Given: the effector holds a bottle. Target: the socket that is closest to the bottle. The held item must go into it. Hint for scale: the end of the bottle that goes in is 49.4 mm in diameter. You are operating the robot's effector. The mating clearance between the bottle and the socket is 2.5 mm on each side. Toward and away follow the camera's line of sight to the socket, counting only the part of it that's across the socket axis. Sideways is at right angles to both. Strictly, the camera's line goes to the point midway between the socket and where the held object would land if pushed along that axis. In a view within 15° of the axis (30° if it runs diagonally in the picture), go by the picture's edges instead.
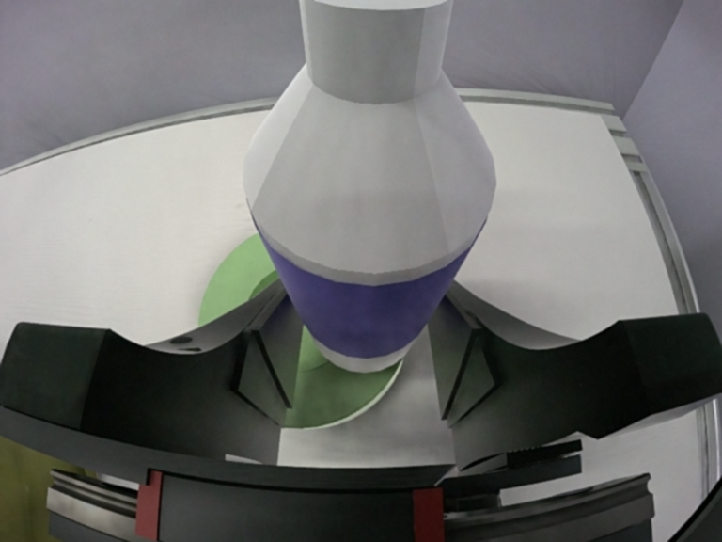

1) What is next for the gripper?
Tilt the bottle's back end 3.7 degrees left and 2.0 degrees away from the camera, pivoting on its lower end. Shift the bottle 27.0 mm left and 18.1 mm away from the camera. Then guide it straight in.
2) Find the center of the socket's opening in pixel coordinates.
[297, 314]
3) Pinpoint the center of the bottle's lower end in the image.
[364, 317]
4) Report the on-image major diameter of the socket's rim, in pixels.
113 px
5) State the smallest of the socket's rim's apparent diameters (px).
105 px
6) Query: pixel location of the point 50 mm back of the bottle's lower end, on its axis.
[365, 271]
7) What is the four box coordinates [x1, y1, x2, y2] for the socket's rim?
[244, 262, 354, 371]
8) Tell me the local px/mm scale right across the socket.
2.1
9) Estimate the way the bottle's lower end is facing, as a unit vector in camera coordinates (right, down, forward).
[0.00, 0.41, 0.91]
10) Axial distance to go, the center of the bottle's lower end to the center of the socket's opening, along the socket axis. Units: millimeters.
6.1 mm
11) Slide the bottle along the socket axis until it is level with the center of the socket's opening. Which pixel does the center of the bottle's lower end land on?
[364, 321]
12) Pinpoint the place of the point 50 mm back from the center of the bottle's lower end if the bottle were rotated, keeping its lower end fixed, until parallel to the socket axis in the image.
[354, 271]
